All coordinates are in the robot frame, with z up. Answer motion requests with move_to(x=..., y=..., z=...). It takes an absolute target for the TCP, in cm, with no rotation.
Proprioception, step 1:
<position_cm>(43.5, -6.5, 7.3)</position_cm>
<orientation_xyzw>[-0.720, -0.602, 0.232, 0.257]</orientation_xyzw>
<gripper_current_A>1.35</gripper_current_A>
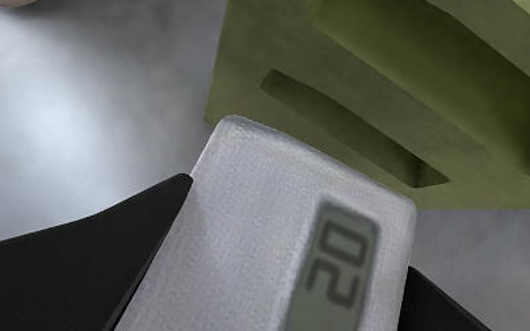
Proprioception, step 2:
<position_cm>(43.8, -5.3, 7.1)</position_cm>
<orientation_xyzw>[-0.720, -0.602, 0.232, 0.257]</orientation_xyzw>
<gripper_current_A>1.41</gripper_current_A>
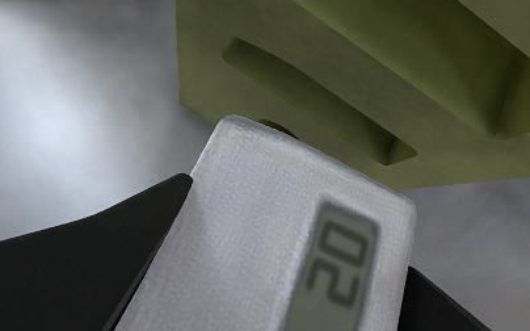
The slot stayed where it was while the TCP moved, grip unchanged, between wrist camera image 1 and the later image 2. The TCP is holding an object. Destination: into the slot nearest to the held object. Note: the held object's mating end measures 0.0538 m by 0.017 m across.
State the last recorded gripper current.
1.41 A
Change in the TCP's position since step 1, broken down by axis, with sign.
(0.3, 1.2, -0.2)
